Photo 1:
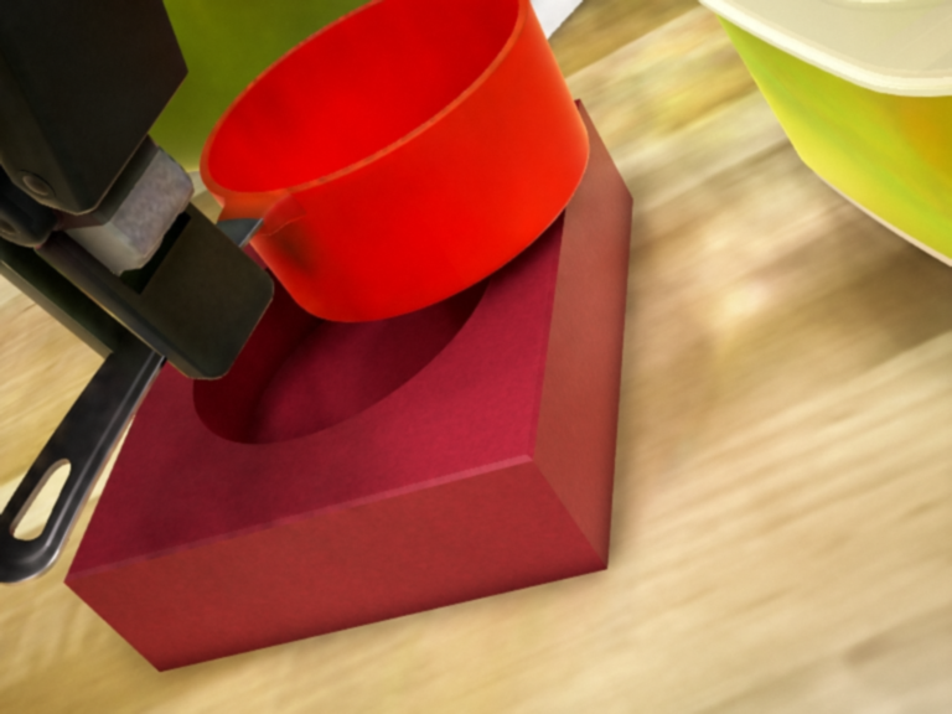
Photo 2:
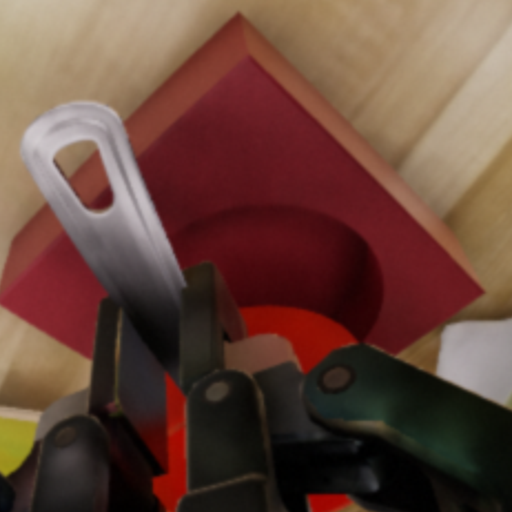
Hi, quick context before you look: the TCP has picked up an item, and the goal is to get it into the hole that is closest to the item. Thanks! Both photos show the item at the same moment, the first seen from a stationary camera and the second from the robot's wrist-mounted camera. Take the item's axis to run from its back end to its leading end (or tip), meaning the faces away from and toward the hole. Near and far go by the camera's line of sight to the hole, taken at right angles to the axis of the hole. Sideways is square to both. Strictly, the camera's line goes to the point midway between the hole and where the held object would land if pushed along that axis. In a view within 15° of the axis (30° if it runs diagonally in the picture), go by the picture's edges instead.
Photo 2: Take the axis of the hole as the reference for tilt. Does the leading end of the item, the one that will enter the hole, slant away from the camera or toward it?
toward

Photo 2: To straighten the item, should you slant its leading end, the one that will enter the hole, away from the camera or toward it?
away

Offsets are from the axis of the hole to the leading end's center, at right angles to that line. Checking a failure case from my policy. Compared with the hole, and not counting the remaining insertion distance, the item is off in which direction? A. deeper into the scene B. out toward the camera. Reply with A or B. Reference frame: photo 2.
A

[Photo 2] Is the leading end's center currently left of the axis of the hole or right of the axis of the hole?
left
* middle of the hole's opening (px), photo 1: (341, 309)
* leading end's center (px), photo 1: (438, 211)
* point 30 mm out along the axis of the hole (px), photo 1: (261, 200)
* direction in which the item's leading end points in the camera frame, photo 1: [0.44, 0.71, 0.55]
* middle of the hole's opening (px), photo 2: (259, 309)
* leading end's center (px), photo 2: (254, 381)
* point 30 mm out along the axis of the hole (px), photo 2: (272, 390)
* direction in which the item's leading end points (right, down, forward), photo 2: [-0.15, -0.60, 0.78]
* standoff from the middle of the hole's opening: 2.5 mm
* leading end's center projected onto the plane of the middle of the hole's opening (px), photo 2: (253, 375)
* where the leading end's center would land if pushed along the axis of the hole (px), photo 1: (443, 220)

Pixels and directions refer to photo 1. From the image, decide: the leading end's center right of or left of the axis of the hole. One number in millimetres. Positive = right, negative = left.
28.2

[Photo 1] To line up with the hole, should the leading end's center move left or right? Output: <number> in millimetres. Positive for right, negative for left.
-28.2
